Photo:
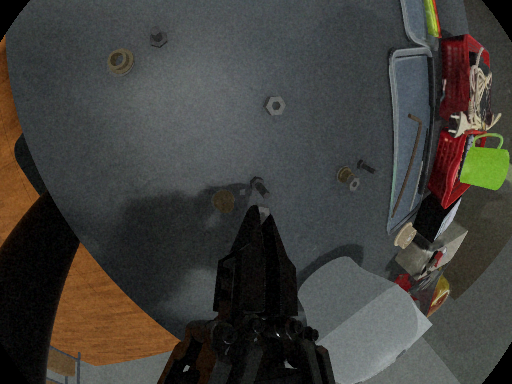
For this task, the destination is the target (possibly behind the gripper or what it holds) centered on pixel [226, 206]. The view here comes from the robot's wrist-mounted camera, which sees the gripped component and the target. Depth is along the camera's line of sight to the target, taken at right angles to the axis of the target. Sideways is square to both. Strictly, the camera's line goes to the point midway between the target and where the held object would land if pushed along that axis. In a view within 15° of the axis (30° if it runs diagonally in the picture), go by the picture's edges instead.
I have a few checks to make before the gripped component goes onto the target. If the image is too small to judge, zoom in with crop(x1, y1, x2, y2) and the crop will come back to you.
crop(190, 140, 290, 240)
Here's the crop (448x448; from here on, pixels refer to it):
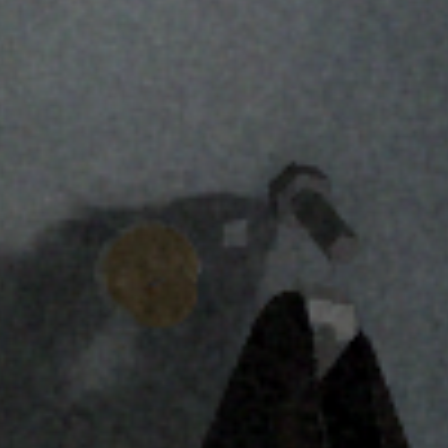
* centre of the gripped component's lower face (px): (303, 320)
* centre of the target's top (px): (163, 299)
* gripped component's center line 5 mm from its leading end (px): (316, 340)
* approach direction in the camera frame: [-0.34, -0.46, 0.82]
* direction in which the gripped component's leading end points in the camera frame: [-0.31, -0.41, 0.86]
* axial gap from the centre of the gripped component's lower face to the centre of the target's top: 12.3 mm
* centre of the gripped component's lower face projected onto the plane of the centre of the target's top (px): (273, 274)
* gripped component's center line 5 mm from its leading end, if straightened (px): (317, 341)
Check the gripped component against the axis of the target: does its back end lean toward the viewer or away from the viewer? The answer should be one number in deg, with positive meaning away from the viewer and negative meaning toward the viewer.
-4
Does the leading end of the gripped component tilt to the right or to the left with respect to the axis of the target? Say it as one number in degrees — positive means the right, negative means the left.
1
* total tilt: 4°
